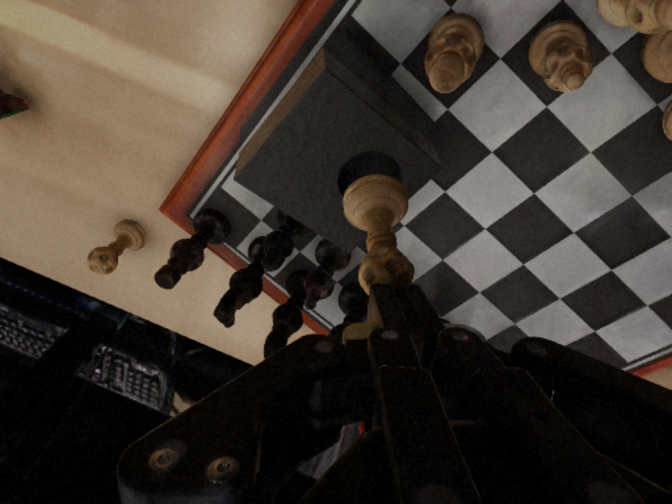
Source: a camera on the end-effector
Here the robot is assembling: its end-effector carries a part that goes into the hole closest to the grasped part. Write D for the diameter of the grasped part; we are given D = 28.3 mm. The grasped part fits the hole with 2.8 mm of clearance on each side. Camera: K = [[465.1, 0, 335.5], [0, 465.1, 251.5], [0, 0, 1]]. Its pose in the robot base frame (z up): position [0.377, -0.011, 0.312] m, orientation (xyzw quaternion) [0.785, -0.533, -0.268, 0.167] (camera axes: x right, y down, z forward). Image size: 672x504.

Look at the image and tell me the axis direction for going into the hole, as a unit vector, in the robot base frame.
[0.00, 0.31, -0.95]
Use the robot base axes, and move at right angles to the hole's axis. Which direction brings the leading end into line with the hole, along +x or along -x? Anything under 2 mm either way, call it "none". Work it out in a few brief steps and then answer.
Move right ≈ -0.4 mm, along [0.50, -0.82, -0.27]
Move farther from the camera ≈ 13.4 mm, along [-0.87, -0.47, -0.15]
x: -0.4 × 0.5 + 13.4 × -0.87 = -11.9 mm
So: -x
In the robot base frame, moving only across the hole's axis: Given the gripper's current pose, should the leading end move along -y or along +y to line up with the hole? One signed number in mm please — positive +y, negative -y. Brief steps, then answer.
Move right ≈ -0.4 mm, along [0.50, -0.82, -0.27]
Move farther from the camera ≈ 13.4 mm, along [-0.87, -0.47, -0.15]
y: -0.4 × -0.82 + 13.4 × -0.47 = -6.0 mm
So: -6.0
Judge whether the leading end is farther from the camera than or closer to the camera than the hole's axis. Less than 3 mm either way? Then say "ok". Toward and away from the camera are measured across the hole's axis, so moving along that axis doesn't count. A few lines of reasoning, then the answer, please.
Leading end at (374, 197), hole at (370, 180)
Gap along the axis ≈ 36.5 mm
Pushed straight in, it lands at (366, 158)
Its miss has a component of 22.7 px closer to the camera
Scale that way ≈ 1.7 px/mm
Offset = 22.7 / 1.7 = 13.4 mm
So: Closer
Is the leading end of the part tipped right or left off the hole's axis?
Right
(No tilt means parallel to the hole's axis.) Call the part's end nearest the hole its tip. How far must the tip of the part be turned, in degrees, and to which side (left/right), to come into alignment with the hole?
3 degrees, left
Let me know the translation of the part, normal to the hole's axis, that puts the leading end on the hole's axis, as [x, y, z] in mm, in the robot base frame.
[-11.8, -6.0, -1.9]
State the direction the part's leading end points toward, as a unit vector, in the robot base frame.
[0.15, 0.34, -0.93]
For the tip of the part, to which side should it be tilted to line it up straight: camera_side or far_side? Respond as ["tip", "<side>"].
["tip", "far_side"]
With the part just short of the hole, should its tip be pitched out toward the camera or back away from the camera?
Back away from the camera
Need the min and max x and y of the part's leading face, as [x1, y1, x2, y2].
[343, 173, 406, 220]
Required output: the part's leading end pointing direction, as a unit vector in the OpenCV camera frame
[-0.04, -0.75, 0.66]
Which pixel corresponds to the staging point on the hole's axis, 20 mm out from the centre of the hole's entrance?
(374, 201)
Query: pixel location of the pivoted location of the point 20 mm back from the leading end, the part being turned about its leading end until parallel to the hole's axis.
(380, 224)
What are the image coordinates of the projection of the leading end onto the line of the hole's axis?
(378, 221)
